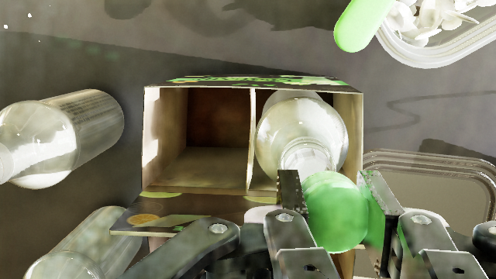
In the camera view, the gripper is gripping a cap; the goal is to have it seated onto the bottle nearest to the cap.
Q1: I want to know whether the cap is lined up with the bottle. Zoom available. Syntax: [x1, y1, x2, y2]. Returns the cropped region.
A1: [250, 120, 390, 260]
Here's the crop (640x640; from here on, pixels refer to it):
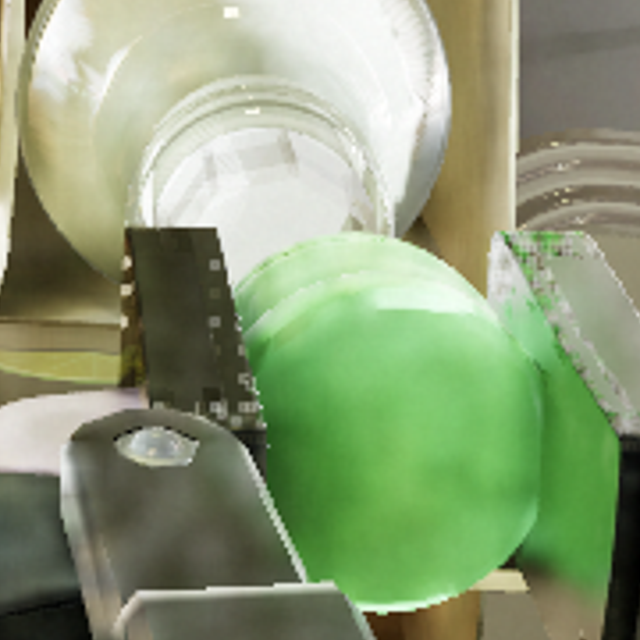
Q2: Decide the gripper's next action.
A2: Swing the cap's back end 4° left, pivoting on its leading end. Move the cap 3 mm left and 7 mm toward the camera. Then slide it straight on.
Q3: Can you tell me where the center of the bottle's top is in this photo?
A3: [273, 276]
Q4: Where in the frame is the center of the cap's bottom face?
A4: [346, 381]
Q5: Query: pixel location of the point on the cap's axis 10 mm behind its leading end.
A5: [368, 421]
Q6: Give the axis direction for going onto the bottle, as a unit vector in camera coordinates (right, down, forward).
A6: [0.06, -0.21, 0.98]
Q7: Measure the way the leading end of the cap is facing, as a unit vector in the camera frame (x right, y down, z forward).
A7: [0.01, -0.17, 0.99]
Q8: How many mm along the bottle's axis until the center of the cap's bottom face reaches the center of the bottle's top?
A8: 9 mm
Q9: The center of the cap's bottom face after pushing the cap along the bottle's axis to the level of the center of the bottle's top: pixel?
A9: [334, 344]
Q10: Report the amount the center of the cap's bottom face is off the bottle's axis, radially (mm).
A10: 8 mm
